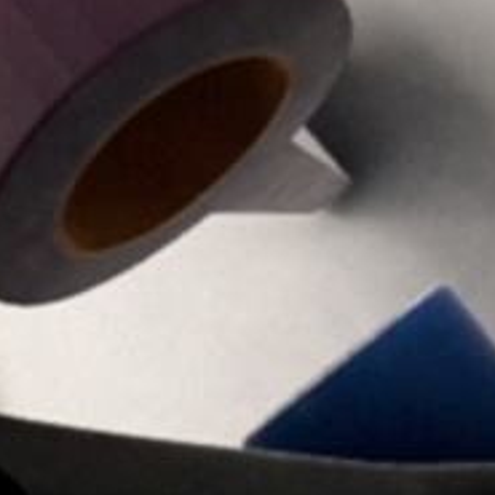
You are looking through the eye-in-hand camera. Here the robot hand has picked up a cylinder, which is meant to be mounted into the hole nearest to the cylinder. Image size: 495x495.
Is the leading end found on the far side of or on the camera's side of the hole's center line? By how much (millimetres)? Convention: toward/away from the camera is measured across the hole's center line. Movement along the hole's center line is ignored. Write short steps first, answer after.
Leading end at (338, 359), hole at (178, 160)
Gap along the axis ≈ 28.7 mm
Pushed straight in, it lands at (182, 169)
Its miss has a component of 9.5 px away from the camera
Scale that way ≈ 3.15 px/mm
Offset = 9.5 / 3.15 = 3.0 mm
Final answer: Far side, 3.0 mm
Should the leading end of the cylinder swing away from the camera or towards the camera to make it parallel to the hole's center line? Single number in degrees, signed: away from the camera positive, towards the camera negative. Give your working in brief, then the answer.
Leading end at (338, 359)
10 mm back along its center line: (393, 428)
If it were straight, that would be at (394, 428)
The difference has a component of 0.2 px away from the camera
At about 1.37 px/mm, that's 0.2 / 1.37 = 0.1 mm
Its back end leans asin(0.1 / 10) = 1° that way, so its leading end points towards the camera
Final answer: 1
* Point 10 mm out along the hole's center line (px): (231, 225)
